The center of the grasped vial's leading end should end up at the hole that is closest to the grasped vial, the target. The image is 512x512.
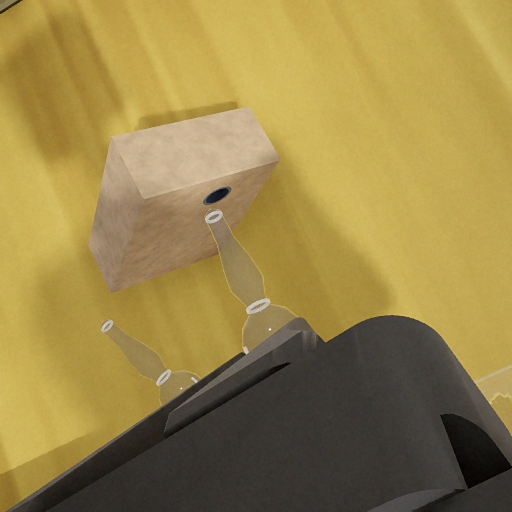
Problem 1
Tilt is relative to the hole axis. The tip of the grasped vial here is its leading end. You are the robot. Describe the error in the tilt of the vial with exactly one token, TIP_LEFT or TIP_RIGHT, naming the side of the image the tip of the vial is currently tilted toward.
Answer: TIP_RIGHT
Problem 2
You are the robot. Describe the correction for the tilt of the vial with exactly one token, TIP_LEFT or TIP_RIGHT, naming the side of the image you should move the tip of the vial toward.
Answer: TIP_LEFT
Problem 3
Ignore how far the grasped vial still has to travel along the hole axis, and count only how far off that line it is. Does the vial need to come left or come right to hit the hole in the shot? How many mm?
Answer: Right, 3.6 mm
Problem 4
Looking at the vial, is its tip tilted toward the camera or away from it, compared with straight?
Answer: away
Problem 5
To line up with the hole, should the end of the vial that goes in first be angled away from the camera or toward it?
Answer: toward
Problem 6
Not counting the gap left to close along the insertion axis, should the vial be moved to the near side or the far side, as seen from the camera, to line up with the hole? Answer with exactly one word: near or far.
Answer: near
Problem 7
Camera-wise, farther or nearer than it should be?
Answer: Farther
